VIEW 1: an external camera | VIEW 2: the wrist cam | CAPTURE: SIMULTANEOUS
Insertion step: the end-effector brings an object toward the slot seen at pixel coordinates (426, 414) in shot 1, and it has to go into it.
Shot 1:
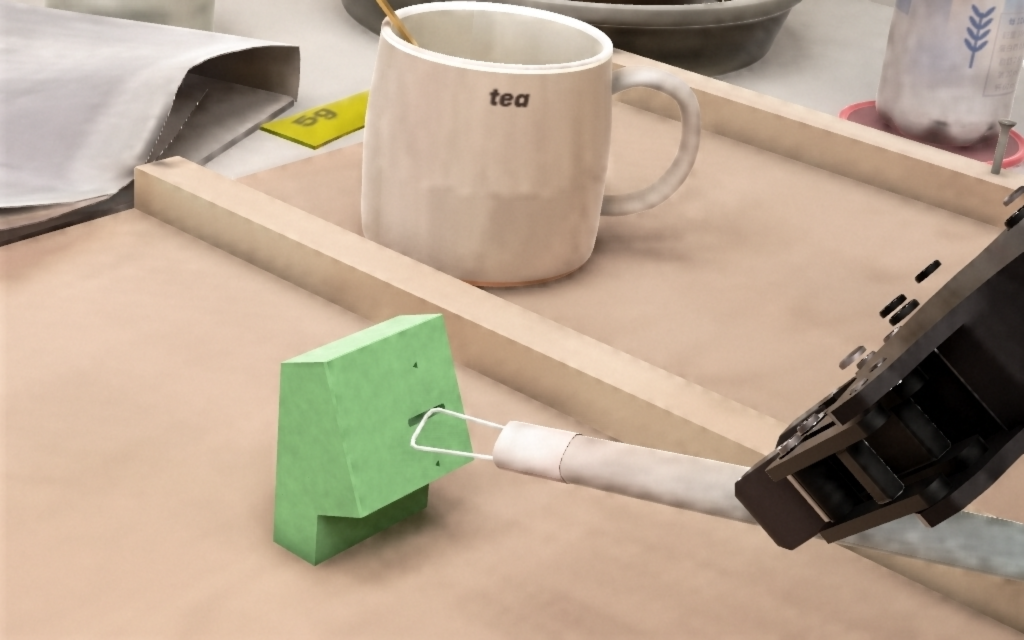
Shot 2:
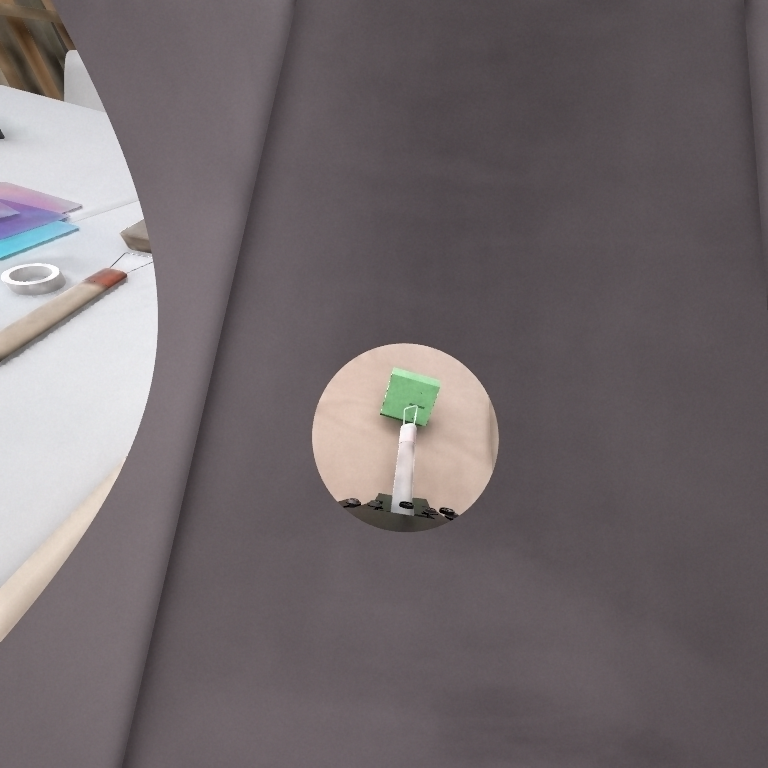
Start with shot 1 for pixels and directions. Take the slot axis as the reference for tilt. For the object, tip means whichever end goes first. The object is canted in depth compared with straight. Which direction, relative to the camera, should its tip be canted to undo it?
Away from the camera
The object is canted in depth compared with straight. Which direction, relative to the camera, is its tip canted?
Toward the camera
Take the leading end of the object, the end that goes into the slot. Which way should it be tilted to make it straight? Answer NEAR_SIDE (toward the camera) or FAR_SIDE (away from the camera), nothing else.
FAR_SIDE
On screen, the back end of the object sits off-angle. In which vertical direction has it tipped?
Down
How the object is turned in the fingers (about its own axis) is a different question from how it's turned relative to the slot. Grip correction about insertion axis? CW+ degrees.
+25°
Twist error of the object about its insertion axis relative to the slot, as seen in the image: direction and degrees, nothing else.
counterclockwise 36°
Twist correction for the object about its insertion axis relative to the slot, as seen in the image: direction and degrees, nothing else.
clockwise 36°
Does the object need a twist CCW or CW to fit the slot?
It needs a 36° twist CW.
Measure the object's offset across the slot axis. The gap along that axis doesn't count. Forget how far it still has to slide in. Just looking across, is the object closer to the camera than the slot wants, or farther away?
closer
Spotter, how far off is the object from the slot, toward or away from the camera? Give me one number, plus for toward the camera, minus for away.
+4 mm
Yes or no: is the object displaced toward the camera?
Yes
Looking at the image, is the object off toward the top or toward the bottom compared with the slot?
It's off toward the bottom of the image.
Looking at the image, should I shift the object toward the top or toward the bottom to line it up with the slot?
Shift it toward the top of the image.
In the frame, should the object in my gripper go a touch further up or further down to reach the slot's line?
up
